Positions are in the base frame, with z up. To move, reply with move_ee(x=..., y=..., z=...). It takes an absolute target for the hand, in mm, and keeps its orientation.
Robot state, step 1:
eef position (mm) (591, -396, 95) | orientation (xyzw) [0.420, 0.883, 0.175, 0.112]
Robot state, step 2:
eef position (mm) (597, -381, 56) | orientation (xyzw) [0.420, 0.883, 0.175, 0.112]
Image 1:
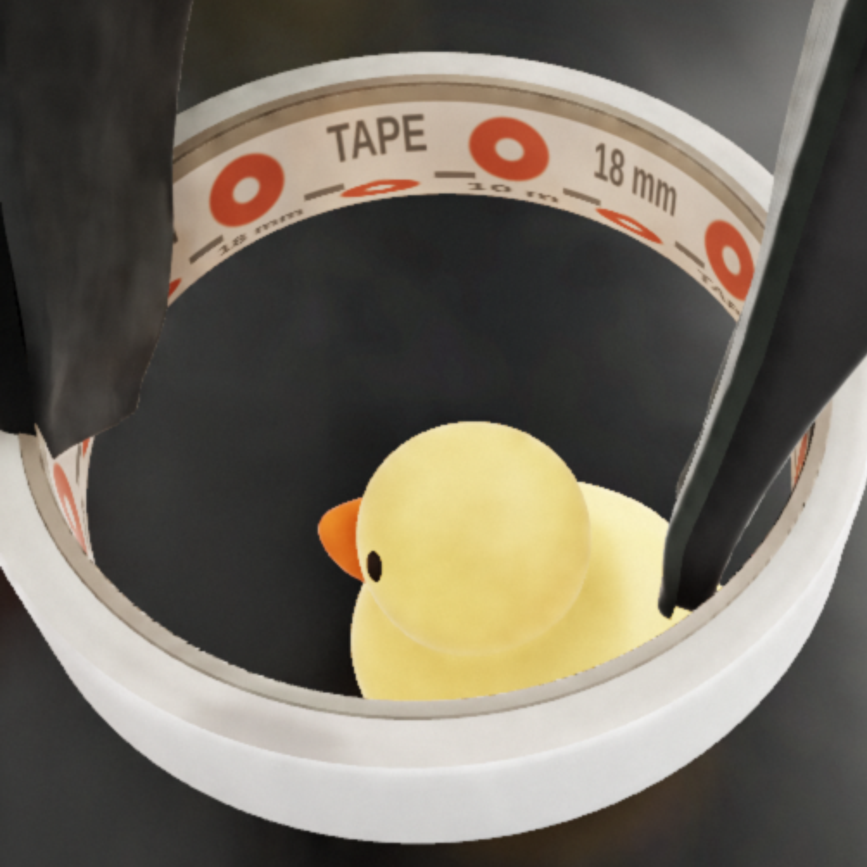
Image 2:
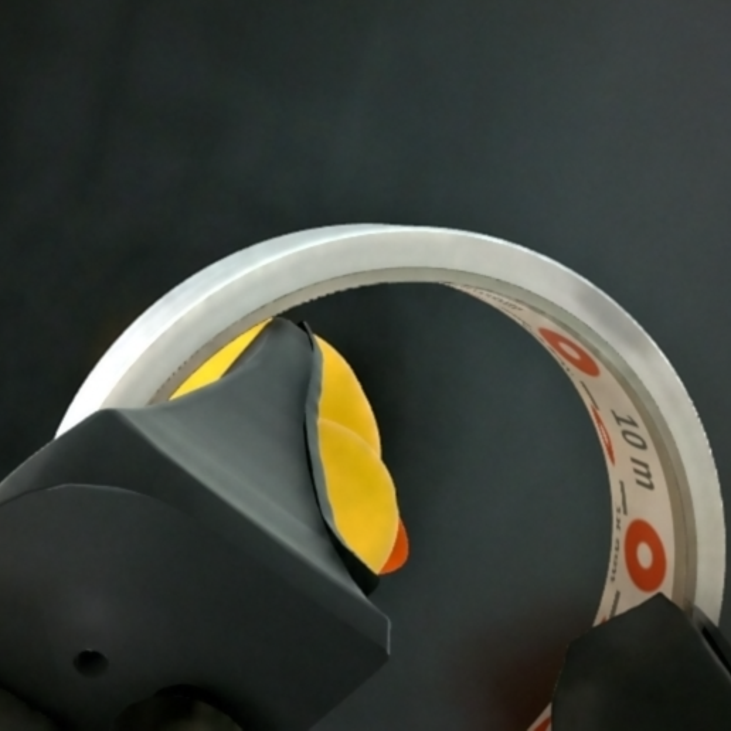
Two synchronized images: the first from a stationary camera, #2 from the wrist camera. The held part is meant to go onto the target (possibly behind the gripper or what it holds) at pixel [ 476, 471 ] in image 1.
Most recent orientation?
[0.420, 0.883, 0.175, 0.112]

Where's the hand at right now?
(597, -381, 56)

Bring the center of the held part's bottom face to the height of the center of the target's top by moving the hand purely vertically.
move_ee(x=597, y=-381, z=50)

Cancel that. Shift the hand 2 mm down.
move_ee(x=597, y=-381, z=54)
